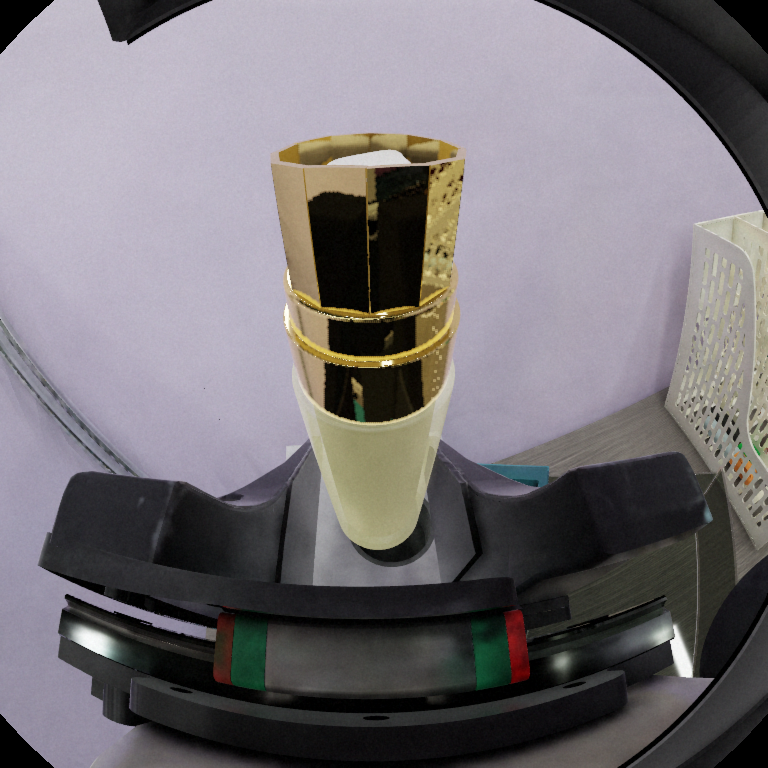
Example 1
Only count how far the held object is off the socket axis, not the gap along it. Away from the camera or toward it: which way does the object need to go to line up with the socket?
toward
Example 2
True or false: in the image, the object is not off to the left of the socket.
False
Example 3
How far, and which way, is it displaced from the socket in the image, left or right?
7 mm left
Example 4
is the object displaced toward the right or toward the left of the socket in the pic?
toward the left
